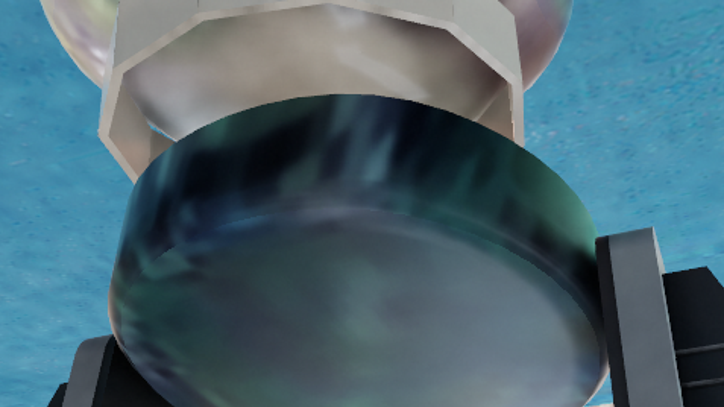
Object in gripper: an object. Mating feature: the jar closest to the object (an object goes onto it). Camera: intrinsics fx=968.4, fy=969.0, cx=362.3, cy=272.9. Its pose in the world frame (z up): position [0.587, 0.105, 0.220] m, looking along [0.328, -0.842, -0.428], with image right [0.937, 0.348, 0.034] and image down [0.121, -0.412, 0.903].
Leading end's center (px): [366, 271]
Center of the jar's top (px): [316, 141]
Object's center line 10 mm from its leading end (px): [363, 332]
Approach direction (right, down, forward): [-0.03, -0.90, 0.43]
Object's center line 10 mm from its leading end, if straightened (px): [368, 338]
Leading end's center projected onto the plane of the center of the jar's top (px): [361, 151]
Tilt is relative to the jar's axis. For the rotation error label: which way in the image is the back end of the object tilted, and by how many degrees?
Left, 4°
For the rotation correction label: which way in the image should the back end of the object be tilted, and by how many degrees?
Right, 4°
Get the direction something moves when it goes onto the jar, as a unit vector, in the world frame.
[0.00, 0.00, -1.00]
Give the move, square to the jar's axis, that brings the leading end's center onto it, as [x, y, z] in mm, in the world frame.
[-7.3, 0.5, 0.0]
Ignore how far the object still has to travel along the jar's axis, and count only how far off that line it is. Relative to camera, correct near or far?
Near
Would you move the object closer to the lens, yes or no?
Yes
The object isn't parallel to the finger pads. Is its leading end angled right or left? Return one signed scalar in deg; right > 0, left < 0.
0
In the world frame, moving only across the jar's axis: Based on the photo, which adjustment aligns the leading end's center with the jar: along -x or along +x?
-x
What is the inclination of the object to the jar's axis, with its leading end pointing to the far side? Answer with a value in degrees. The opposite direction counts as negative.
10
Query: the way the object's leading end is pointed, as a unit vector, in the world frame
[0.13, -0.14, -0.98]
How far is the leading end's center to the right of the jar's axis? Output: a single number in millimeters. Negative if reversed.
6.6
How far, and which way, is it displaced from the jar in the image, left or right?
6.6 mm right
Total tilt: 11 deg
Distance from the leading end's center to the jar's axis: 7.3 mm
